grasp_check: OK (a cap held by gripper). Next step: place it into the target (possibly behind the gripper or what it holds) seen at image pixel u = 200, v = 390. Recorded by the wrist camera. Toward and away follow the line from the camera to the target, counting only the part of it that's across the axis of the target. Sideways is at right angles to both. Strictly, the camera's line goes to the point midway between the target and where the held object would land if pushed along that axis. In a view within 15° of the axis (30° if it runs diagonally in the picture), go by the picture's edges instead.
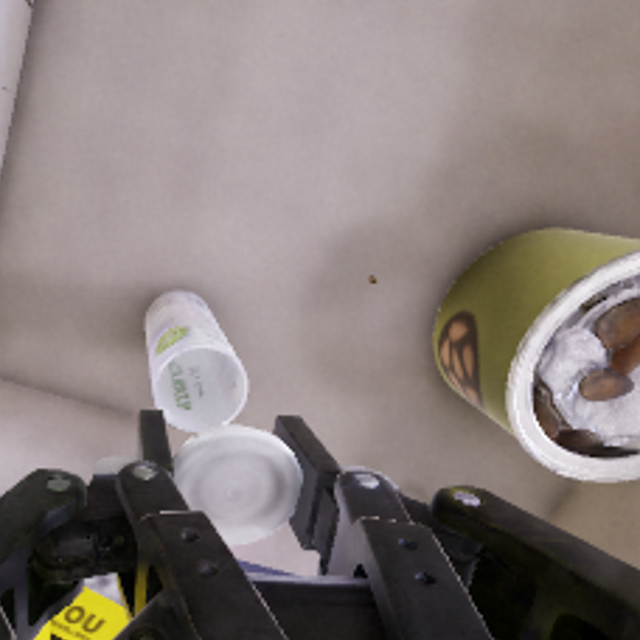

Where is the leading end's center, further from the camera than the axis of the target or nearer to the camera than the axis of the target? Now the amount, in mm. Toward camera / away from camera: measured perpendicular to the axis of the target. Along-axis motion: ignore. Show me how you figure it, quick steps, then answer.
Leading end at [225, 469], target at [200, 390]
Gap along the axis ≈ 34.5 mm
Pushed straight in, it lands at [208, 416]
Its miss has a component of 27.2 px further from the camera
Scale that way ≈ 2.87 px/mm
Offset = 27.2 / 2.87 = 9.5 mm
So: 9.5 mm further
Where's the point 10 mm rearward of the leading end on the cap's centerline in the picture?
[232, 491]
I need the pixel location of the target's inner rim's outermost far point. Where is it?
[212, 428]
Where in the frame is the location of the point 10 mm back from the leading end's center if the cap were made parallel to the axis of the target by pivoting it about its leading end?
[232, 488]
